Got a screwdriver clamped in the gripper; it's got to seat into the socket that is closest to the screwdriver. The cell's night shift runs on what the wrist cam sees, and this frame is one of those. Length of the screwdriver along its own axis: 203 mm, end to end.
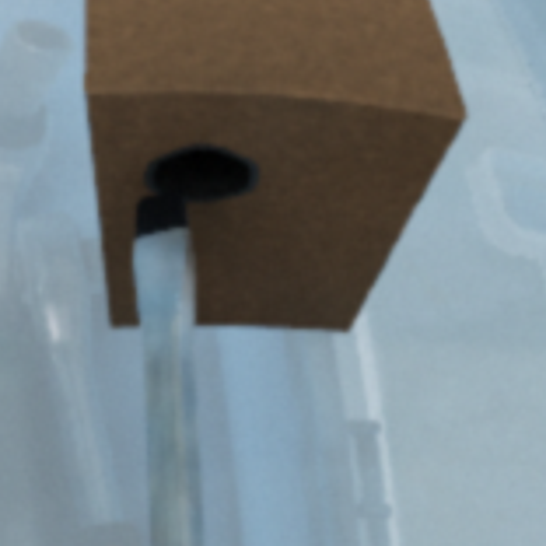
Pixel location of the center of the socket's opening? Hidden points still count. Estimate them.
[202, 176]
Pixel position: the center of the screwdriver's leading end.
[160, 195]
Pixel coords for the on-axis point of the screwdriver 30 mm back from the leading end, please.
[174, 433]
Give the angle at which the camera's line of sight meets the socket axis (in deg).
50°
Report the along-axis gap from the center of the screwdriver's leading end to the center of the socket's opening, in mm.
3 mm
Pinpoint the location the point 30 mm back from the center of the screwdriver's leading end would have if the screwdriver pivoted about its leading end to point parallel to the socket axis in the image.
[171, 432]
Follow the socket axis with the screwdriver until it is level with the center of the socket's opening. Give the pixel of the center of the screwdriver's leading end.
[159, 178]
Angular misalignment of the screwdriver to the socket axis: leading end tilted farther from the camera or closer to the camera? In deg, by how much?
Closer, 1°
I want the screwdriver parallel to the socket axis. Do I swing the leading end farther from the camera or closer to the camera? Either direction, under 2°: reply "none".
none
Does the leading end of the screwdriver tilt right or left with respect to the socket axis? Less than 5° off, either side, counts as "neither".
neither
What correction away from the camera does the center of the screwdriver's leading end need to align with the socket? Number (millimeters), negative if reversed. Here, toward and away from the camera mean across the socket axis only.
0
